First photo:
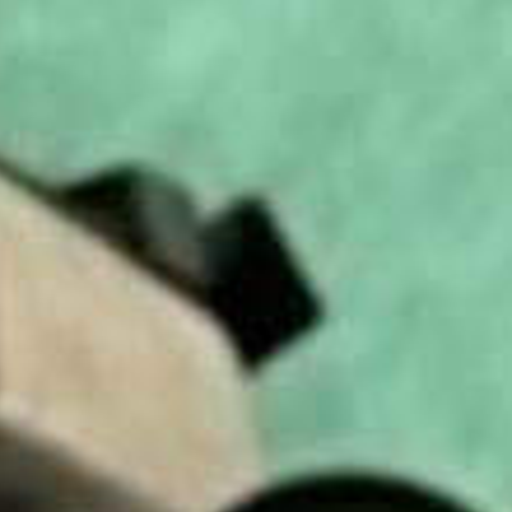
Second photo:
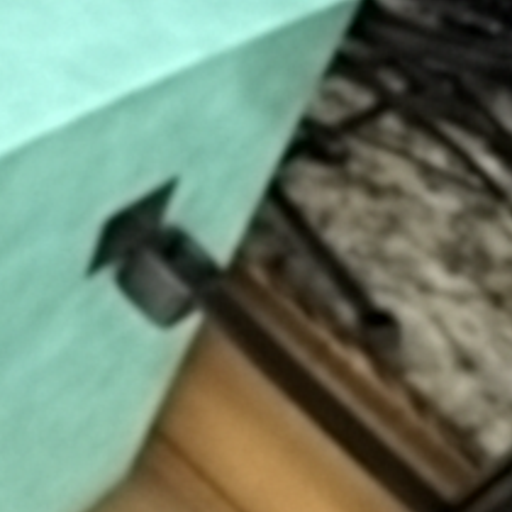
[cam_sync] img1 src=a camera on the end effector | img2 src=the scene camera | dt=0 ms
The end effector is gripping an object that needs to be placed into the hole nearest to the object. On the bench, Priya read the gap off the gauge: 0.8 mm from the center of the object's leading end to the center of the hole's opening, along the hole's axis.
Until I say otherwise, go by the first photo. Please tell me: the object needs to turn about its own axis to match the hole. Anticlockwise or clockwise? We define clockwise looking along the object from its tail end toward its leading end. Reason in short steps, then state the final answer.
Across its leading end, its midline runs from [142, 221] to [161, 318]
Matched to the hole, that would run from [130, 227] to [173, 312]
So it's rolled about 16° clockwise
Answer: Anticlockwise

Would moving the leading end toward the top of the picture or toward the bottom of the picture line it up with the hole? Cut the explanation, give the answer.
Down

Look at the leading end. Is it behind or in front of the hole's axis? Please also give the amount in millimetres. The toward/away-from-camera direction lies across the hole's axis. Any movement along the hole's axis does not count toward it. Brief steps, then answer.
The first photo: leading end at [151, 269], hole at [212, 308]
The second photo: leading end at [141, 248], hole at [132, 226]
Let g be the gap along the axis, d the offset away from the first photo's camera, and s the offset downward in the first photo
s ≈ -0.6 mm
In the first photo it looks 3.4 mm out along the axis: 0.45 g + 0.89 d = 3.4
In the second photo it looks 1.9 mm out along the axis: 0.94 g + 0.34 d + 0.04 s = 1.9
Solving: g = 0.8 mm, d = 3.4 mm
Answer: 3.4 mm behind
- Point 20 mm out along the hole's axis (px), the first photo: [21, 227]
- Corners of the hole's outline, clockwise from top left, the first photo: [106, 299], [253, 194], [323, 318], [171, 425]
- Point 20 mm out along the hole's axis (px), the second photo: [311, 376]
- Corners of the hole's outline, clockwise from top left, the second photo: [106, 219], [178, 176], [155, 232], [86, 277]
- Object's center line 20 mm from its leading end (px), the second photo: [306, 403]
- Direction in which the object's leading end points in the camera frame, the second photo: [-0.73, -0.67, 0.11]
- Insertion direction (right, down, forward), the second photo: [-0.76, -0.63, 0.15]
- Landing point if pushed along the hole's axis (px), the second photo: [135, 243]
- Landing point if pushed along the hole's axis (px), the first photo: [158, 272]
